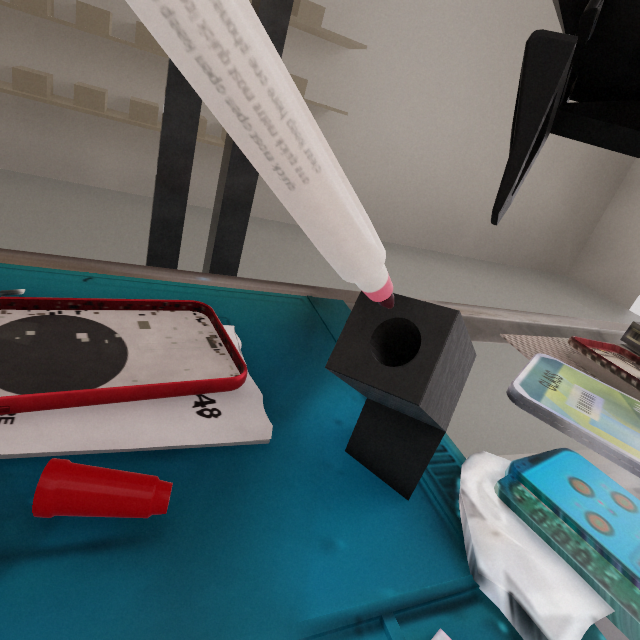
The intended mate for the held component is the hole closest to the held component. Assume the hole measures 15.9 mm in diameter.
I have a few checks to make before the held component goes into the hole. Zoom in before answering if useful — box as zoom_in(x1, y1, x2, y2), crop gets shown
zoom_in(310, 230, 490, 410)
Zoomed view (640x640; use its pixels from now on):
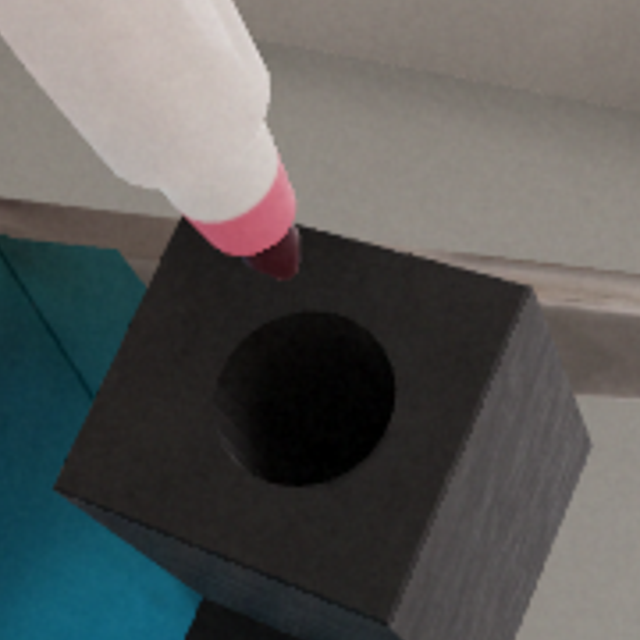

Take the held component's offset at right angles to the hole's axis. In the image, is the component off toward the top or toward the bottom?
Top

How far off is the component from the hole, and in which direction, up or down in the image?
1.6 mm up

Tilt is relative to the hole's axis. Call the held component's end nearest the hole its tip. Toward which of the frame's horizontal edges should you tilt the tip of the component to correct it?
Toward the top edge

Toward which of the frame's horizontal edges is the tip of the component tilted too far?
Toward the bottom edge

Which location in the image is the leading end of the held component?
[287, 271]

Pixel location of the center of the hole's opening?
[302, 396]

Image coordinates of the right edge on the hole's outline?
[395, 381]

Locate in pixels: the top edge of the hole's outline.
[295, 312]

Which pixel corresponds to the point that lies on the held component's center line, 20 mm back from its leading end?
[190, 123]

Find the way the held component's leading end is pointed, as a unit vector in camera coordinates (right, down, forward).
[0.44, 0.44, 0.78]

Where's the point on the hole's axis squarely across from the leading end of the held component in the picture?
[226, 302]

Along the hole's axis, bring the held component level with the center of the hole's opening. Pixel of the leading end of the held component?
[356, 370]
